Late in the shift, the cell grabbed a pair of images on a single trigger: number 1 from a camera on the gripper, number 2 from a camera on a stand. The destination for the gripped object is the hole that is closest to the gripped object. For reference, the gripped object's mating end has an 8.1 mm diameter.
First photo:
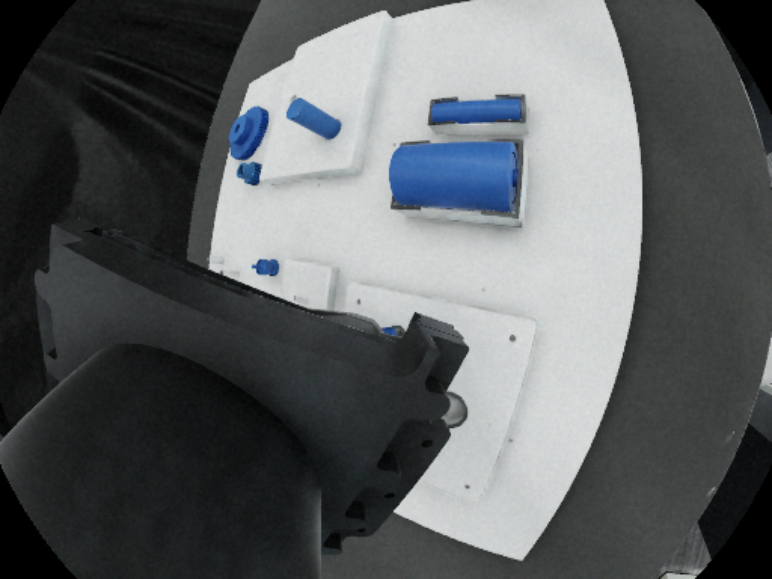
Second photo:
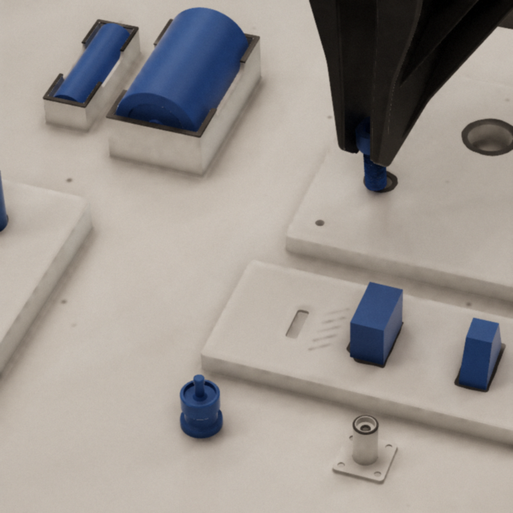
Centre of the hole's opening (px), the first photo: (396, 336)
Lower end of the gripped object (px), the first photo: (390, 334)
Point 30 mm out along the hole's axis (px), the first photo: (364, 345)
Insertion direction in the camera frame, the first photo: [0.52, 0.00, 0.85]
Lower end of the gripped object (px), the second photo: (376, 184)
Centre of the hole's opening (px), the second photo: (380, 181)
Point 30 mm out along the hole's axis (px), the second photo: (381, 118)
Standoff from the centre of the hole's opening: 1.1 mm
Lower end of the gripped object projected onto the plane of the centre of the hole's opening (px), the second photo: (376, 186)
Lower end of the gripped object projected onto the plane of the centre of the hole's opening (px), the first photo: (391, 334)

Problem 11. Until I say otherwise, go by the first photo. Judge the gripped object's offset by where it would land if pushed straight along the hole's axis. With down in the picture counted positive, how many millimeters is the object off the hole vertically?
-2.2 mm

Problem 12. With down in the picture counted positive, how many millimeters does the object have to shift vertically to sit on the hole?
2.2 mm

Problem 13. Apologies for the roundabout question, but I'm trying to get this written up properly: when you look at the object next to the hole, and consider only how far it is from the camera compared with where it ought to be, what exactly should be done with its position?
Move it closer to the camera

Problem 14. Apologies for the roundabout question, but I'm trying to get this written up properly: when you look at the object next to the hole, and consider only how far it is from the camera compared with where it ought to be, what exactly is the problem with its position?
It's too far from the camera
